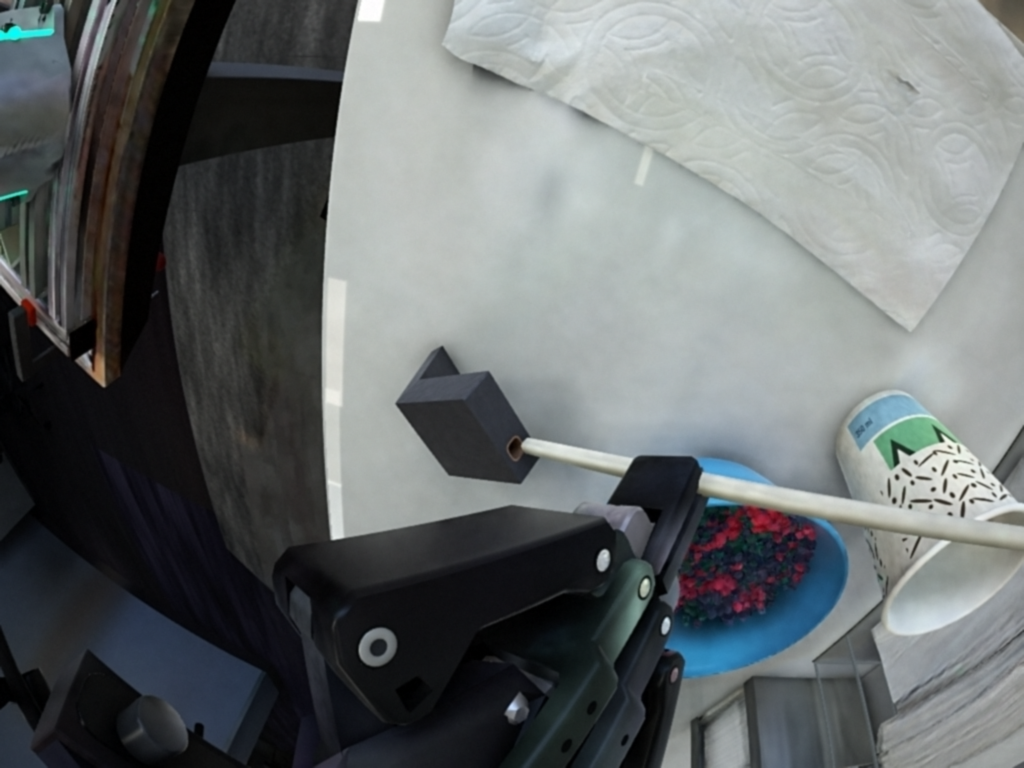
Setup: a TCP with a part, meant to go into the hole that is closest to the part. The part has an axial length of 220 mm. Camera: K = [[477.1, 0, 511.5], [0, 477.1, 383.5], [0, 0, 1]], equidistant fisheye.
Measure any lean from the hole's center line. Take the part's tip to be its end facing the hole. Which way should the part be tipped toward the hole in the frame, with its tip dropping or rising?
dropping

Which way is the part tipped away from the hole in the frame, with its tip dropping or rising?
rising

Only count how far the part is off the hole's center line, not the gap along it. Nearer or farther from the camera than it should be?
farther

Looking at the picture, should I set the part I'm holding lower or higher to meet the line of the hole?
lower

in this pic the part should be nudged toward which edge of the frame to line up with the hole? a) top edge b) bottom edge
b

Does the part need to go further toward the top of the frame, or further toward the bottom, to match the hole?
Further toward the bottom

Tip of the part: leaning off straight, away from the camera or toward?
Away
